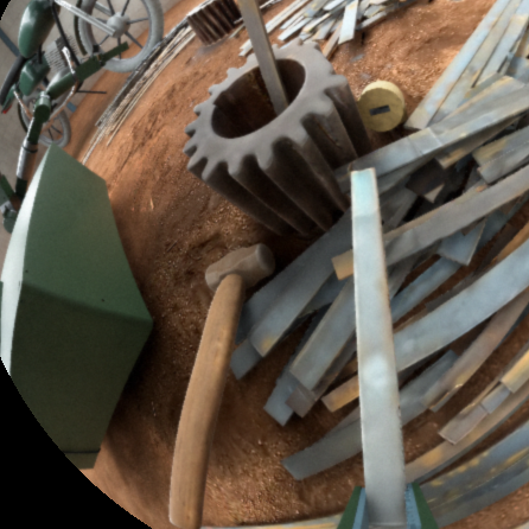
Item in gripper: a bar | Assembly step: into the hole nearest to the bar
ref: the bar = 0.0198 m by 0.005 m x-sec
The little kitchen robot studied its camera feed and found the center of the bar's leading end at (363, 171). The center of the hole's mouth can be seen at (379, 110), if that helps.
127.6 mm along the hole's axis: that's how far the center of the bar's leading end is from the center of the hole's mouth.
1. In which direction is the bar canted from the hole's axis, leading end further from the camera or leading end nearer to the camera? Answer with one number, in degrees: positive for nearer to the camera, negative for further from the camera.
8
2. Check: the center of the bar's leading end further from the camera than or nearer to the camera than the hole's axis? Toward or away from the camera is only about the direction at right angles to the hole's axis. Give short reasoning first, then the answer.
Leading end at (363, 171), hole at (379, 110)
Gap along the axis ≈ 127.6 mm
Pushed straight in, it lands at (379, 114)
Its miss has a component of 4.3 px further from the camera
Scale that way ≈ 0.77 px/mm
Offset = 4.3 / 0.77 = 5.6 mm
=> Further
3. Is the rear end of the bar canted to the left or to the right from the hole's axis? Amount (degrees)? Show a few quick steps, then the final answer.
Leading end at (363, 171)
50 mm back along its center line: (366, 222)
If it were straight, that would be at (351, 212)
The difference has a component of 17.8 px to the right
At about 1.49 px/mm, that's 17.8 / 1.49 = 11.9 mm
Its rear end leans asin(11.9 / 50) = 14° that way, so its leading end points to the left
=> Right, 14 degrees
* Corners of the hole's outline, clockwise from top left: (369, 109), (387, 105), (389, 111), (371, 115)
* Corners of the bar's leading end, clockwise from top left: (350, 172), (374, 167), (375, 171), (351, 176)
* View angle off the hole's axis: 21 degrees
